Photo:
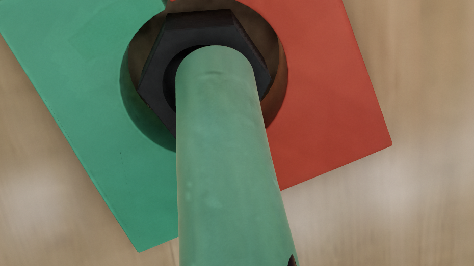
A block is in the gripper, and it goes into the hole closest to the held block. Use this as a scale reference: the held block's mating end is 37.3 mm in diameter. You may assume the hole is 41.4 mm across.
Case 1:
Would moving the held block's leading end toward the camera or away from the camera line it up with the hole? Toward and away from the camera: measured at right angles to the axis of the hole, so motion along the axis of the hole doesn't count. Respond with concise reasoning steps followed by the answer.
Leading end at [214, 78], hole at [204, 85]
Gap along the axis ≈ 10.5 mm
Pushed straight in, it lands at [214, 71]
Its miss has a component of 13.3 px toward the camera
Scale that way ≈ 1.93 px/mm
Offset = 13.3 / 1.93 = 6.9 mm
=> Away

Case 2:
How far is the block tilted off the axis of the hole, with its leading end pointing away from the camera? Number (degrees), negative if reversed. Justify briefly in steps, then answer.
If it were straight, the block would be seen about 19° from end-on
It's seen about 33° from end-on
Its back end leans 33 - 19 = 14° away from the camera, so its leading end points toward the camera
=> -14

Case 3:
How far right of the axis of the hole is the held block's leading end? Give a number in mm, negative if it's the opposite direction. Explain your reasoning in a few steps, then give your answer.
Leading end at [214, 78], hole at [204, 85]
Gap along the axis ≈ 10.5 mm
Pushed straight in, it lands at [214, 71]
Its miss has a component of 10.6 px right
Scale that way ≈ 2.03 px/mm
Offset = 10.6 / 2.03 = 5.2 mm
=> +5.2
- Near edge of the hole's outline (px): [201, 44]
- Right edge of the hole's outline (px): [246, 83]
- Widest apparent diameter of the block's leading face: 78 px
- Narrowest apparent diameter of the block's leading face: 66 px
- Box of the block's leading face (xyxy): [175, 44, 253, 110]
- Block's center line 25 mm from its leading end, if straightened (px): [216, 97]
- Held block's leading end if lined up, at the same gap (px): [204, 92]
